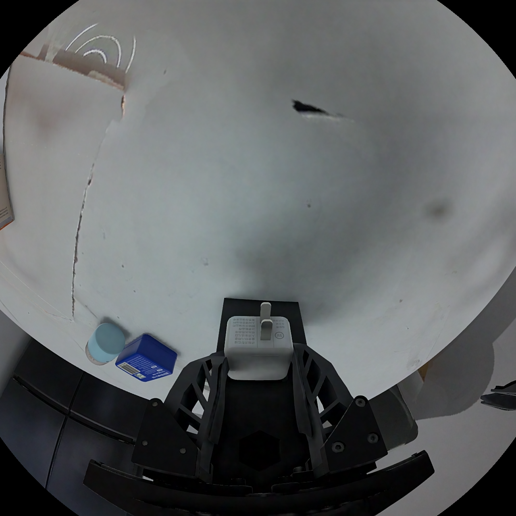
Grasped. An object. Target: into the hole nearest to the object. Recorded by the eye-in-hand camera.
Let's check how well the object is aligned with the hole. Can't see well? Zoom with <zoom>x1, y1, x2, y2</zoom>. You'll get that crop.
<zoom>210, 290, 350, 430</zoom>
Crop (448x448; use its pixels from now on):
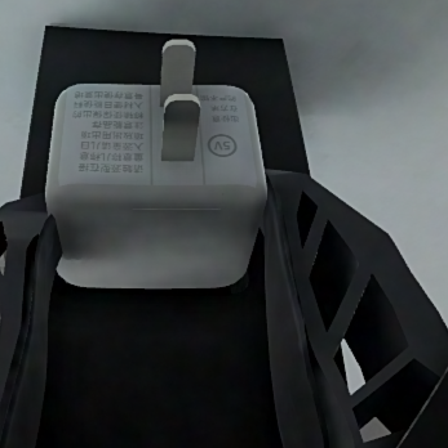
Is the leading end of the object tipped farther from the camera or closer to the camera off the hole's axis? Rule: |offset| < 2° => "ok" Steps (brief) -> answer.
Leading end at (150, 240)
50 mm back along its center line: (159, 88)
If it were straight, that would be at (176, 96)
The difference has a component of 5.4 px farther from the camera
At about 4.46 px/mm, that's 5.4 / 4.46 = 1.2 mm
Its back end leans asin(1.2 / 50) = 1° that way, so its leading end points closer to the camera
=> ok
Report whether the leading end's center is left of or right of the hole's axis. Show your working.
Leading end at (150, 240), hole at (156, 238)
Gap along the axis ≈ 4.3 mm
Pushed straight in, it lands at (148, 249)
Its miss has a component of 6.1 px left
Scale that way ≈ 4.47 px/mm
Offset = 6.1 / 4.47 = 1.4 mm
=> left
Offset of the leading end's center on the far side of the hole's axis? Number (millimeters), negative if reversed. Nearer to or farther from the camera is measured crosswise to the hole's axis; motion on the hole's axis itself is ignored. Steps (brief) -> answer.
Leading end at (150, 240), hole at (156, 238)
Gap along the axis ≈ 4.3 mm
Pushed straight in, it lands at (148, 249)
Its miss has a component of 12.4 px closer to the camera
Scale that way ≈ 3.75 px/mm
Offset = 12.4 / 3.75 = 3.3 mm
=> -3.3
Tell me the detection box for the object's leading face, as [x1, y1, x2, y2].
[68, 192, 232, 290]
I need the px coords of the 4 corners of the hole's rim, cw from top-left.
(71, 183), (239, 190), (250, 293), (63, 288)
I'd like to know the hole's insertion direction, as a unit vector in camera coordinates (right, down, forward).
[-0.09, 0.84, 0.54]
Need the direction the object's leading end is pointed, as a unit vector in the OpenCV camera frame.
[-0.04, 0.86, 0.51]
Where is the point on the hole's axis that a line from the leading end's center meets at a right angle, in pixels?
(158, 229)
